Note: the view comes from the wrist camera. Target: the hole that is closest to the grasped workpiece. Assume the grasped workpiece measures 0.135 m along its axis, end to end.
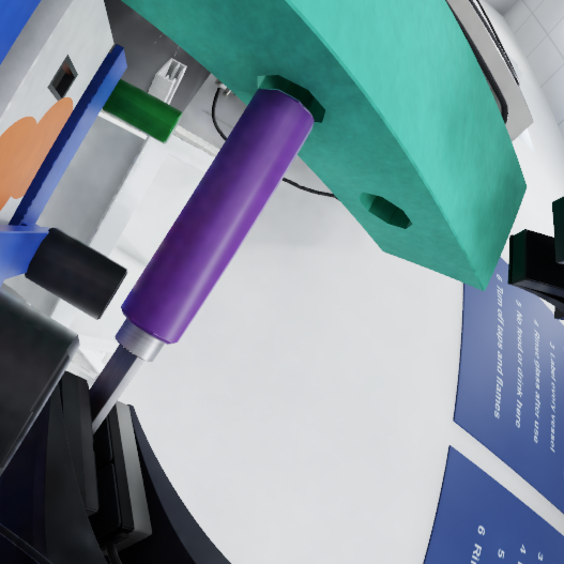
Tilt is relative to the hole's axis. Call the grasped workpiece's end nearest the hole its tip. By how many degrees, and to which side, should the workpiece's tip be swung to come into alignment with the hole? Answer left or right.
2 degrees, left
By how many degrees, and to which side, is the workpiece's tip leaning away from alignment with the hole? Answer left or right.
2 degrees, right
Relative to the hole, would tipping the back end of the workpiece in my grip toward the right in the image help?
Yes
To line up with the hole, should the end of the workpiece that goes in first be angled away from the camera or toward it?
away
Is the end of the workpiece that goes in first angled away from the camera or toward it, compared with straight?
toward
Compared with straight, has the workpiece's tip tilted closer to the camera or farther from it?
Closer to the camera.
